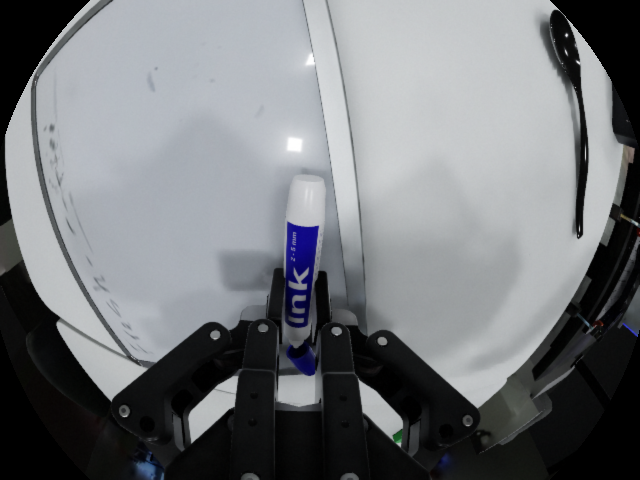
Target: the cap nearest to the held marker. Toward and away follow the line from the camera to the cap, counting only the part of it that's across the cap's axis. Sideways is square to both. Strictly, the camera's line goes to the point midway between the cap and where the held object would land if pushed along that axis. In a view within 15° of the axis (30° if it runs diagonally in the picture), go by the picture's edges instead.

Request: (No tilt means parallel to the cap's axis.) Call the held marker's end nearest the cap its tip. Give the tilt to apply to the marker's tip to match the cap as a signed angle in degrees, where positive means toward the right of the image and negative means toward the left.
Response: +19.7°

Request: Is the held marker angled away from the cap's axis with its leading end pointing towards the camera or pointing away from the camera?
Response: Away

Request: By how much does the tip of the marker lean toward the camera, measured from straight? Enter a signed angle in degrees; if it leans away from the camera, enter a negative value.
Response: -17.1°
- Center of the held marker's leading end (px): [296, 346]
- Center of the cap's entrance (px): [297, 350]
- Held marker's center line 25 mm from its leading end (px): [297, 324]
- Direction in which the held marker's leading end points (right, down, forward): [-0.11, 0.87, 0.48]
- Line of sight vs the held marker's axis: 34.0 degrees
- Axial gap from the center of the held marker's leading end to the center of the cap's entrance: 0.44 cm
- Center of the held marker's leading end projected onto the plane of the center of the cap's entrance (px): [298, 349]
